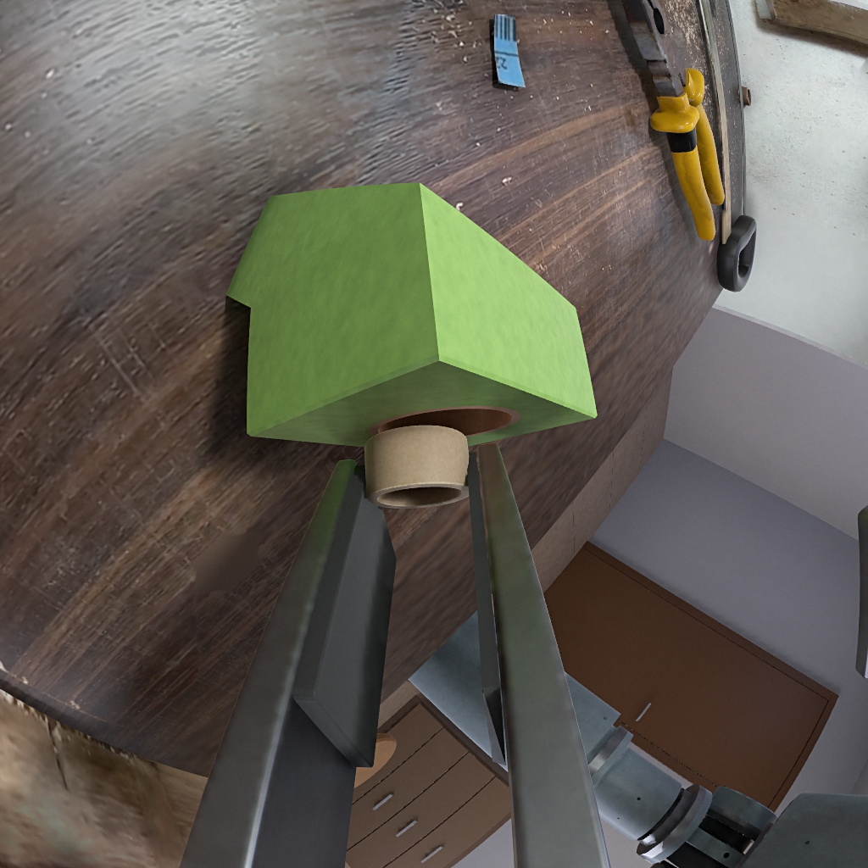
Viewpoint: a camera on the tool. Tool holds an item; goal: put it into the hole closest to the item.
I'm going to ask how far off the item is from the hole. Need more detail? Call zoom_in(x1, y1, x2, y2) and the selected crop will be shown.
zoom_in(230, 280, 560, 610)
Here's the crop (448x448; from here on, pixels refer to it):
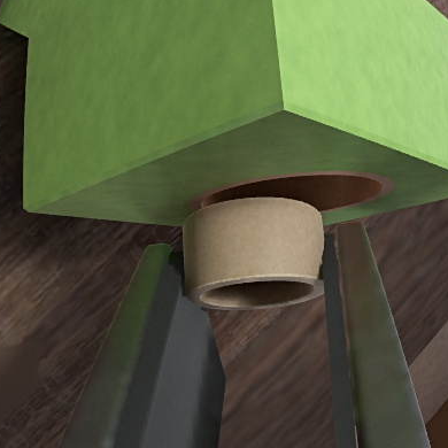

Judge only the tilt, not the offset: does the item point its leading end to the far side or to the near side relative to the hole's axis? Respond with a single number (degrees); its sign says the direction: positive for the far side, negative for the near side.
+10

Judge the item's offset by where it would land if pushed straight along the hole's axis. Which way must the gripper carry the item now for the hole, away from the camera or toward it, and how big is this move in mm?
Toward the camera, 3.9 mm.

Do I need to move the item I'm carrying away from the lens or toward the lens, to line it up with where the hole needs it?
I need to move it toward the lens.

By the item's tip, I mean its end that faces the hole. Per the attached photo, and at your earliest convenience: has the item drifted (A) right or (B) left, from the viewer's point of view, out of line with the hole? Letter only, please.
B
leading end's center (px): [252, 222]
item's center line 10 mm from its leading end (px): [257, 288]
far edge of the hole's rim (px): [290, 215]
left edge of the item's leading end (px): [183, 229]
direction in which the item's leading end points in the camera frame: [-0.09, -0.93, 0.35]
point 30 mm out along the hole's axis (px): [313, 410]
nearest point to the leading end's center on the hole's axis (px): [293, 214]
